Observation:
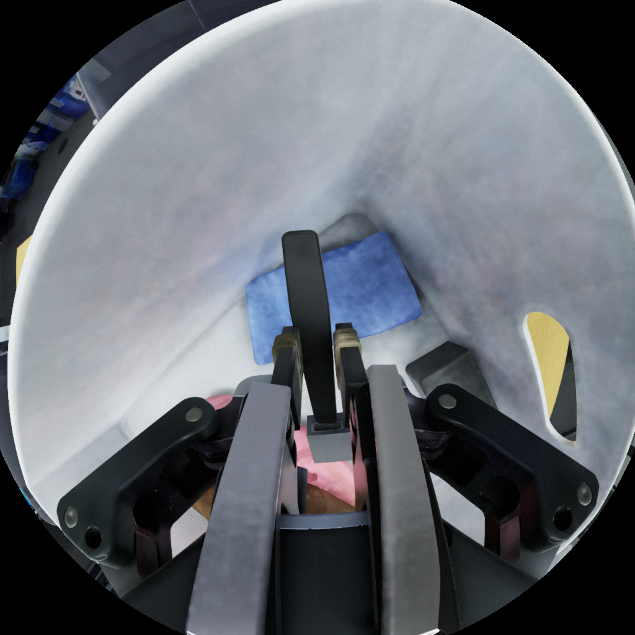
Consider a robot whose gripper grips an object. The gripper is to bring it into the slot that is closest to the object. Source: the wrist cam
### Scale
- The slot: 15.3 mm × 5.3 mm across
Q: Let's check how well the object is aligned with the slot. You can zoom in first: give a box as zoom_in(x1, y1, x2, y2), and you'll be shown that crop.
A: zoom_in(270, 350, 380, 460)
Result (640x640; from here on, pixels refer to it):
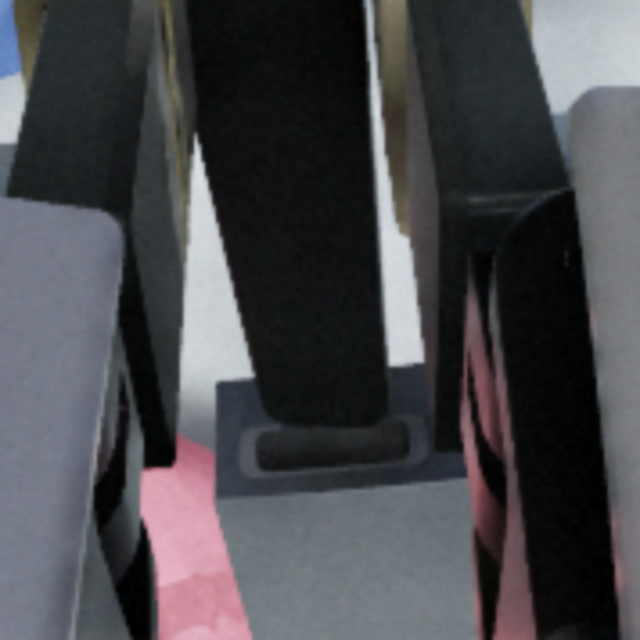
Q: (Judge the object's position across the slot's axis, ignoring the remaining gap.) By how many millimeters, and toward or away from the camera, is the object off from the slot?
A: 2.5 mm away from the camera.
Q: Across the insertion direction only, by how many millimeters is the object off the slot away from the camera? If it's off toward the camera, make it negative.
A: +2.5 mm
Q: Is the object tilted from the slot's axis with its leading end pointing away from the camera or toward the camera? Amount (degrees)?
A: away, 1°
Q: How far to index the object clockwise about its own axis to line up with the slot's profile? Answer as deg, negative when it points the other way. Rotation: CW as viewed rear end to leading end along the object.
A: -7
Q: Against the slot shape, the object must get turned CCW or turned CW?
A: CCW
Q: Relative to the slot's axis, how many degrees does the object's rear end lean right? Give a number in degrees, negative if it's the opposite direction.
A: 0
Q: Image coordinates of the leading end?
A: (329, 416)
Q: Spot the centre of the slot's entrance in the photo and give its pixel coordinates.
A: (332, 446)
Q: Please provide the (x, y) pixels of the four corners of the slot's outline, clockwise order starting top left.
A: (256, 431), (407, 418), (411, 459), (256, 472)
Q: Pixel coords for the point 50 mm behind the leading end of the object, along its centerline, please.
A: (275, 35)
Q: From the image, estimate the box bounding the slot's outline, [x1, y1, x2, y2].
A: [256, 418, 411, 472]
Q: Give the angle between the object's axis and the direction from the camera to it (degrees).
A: 36°
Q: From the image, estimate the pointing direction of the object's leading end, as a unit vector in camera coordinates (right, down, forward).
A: [0.11, 0.87, 0.48]
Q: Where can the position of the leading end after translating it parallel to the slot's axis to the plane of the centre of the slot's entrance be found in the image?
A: (331, 426)
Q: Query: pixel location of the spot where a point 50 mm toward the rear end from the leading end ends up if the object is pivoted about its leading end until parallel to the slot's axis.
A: (272, 28)
